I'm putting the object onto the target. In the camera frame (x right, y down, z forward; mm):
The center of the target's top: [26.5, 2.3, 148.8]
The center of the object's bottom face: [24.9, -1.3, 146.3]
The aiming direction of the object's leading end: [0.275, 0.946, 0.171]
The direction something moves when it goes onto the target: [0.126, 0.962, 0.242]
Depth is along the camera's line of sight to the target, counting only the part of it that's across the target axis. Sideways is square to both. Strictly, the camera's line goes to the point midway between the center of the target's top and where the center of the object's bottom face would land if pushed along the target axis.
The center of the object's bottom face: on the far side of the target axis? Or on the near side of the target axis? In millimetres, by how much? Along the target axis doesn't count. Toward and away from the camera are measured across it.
2 mm to the near side

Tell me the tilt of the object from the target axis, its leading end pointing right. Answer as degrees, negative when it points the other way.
+9

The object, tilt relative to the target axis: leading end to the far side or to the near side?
Near side

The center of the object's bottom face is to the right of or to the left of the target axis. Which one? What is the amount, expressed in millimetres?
1 mm left
